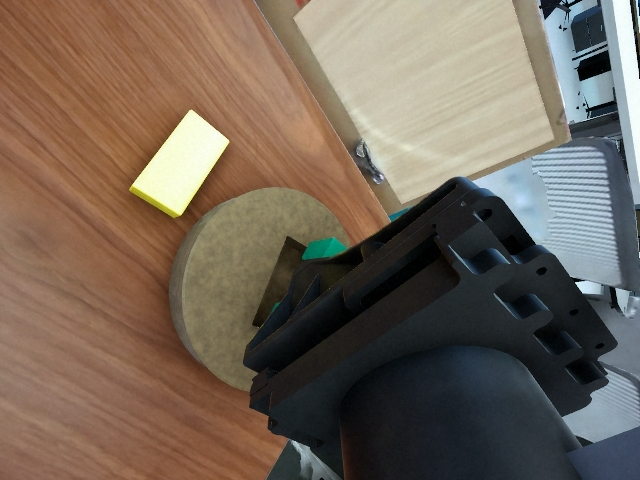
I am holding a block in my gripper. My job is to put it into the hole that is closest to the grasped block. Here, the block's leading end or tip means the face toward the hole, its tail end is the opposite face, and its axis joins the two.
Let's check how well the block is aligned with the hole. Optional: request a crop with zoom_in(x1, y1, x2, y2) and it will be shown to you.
zoom_in(170, 210, 370, 410)
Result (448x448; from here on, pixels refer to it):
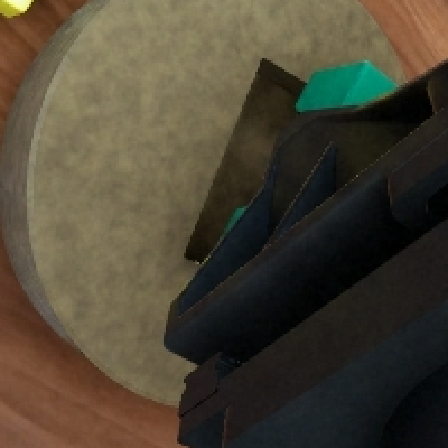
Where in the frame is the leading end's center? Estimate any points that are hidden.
(303, 181)
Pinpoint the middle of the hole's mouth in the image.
(266, 171)
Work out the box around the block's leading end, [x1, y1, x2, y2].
[211, 70, 380, 298]
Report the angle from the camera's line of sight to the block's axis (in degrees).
29°
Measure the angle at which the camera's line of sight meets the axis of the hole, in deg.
34°
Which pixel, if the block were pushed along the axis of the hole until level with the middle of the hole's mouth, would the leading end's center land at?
(282, 178)
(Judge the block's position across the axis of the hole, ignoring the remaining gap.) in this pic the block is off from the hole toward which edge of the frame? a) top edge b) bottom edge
b
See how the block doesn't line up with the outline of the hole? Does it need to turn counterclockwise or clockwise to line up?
counterclockwise
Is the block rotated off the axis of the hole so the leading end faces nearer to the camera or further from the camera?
further
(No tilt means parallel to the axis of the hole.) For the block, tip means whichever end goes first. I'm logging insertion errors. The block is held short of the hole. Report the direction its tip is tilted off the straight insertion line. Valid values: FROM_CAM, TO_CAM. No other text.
FROM_CAM
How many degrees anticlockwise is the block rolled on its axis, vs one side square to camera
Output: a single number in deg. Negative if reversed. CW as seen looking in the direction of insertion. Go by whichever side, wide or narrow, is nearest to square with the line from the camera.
-25
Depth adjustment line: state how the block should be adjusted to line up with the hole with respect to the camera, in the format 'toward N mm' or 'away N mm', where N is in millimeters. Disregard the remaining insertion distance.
toward 6 mm
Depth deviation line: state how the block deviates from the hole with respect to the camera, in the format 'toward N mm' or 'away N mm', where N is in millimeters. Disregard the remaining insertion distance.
away 6 mm
